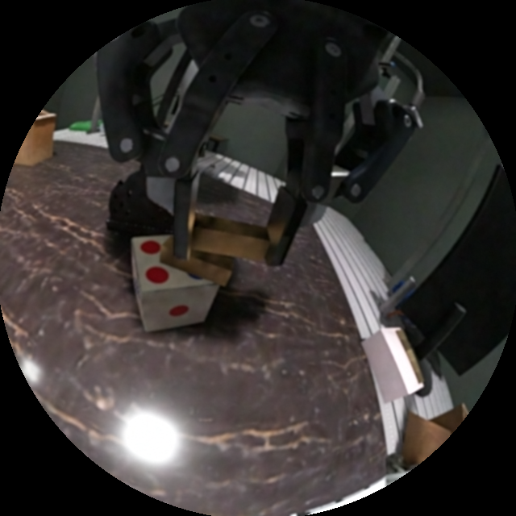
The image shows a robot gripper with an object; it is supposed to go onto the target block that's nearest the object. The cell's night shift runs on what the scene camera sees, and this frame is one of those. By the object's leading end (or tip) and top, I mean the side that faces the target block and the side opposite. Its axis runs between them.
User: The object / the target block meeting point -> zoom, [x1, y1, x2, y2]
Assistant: [70, 150, 290, 370]
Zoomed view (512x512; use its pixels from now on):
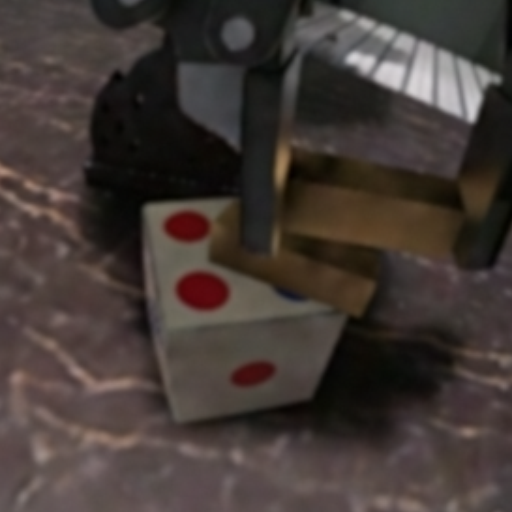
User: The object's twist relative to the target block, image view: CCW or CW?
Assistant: CCW
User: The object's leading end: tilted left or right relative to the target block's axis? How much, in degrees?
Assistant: right, 9.4°
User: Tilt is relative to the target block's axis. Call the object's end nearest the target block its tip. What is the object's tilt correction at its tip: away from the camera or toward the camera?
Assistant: The tip needs 5.6° toward the camera.
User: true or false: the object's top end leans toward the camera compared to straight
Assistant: true
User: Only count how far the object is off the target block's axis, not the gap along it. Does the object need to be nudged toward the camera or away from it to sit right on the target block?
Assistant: Away from it
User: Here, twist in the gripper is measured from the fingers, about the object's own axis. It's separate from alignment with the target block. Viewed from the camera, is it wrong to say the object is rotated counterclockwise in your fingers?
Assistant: Yes
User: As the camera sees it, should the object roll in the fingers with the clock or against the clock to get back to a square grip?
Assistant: against the clock
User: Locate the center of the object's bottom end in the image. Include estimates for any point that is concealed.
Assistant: (366, 227)
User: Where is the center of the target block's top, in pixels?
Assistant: (298, 238)
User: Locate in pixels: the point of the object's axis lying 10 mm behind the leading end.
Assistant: (372, 195)
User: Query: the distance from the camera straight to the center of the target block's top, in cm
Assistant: 11.5 cm
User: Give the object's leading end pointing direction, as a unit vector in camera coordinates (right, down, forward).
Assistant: [-0.26, 0.70, 0.66]
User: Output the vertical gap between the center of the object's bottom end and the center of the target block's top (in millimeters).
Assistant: 14.4 mm
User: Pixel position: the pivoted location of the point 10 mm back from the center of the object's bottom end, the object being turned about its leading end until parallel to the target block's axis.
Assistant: (380, 194)
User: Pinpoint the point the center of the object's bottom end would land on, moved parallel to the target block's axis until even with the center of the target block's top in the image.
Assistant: (348, 268)
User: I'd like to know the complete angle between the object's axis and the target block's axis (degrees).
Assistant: 10.9°
